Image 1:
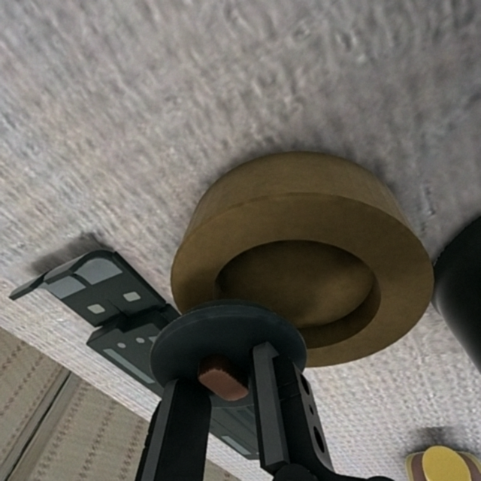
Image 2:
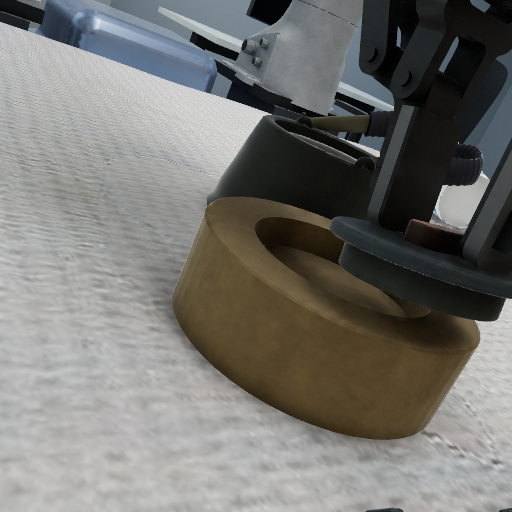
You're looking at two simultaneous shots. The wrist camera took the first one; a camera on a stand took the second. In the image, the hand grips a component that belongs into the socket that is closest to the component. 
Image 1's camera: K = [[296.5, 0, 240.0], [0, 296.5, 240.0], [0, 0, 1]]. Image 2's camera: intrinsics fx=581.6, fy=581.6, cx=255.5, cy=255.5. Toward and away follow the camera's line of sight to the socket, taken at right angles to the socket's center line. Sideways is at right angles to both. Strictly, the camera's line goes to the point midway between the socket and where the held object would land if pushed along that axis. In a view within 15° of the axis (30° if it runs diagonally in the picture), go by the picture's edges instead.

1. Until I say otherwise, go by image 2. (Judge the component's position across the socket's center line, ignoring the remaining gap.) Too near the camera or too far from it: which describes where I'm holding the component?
Too near the camera.
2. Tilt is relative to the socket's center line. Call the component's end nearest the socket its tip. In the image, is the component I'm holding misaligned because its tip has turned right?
Yes
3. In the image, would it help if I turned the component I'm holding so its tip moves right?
No
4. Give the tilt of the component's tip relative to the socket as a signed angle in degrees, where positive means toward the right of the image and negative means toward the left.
+8°
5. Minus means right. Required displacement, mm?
23.9 mm
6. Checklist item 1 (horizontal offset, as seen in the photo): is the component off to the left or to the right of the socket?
Right
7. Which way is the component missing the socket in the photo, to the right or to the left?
It's missing it to the right.
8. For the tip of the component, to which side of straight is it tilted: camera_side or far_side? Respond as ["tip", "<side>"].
["tip", "camera_side"]
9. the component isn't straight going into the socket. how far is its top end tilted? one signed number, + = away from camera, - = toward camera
+7°
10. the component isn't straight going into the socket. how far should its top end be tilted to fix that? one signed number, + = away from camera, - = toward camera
-7°
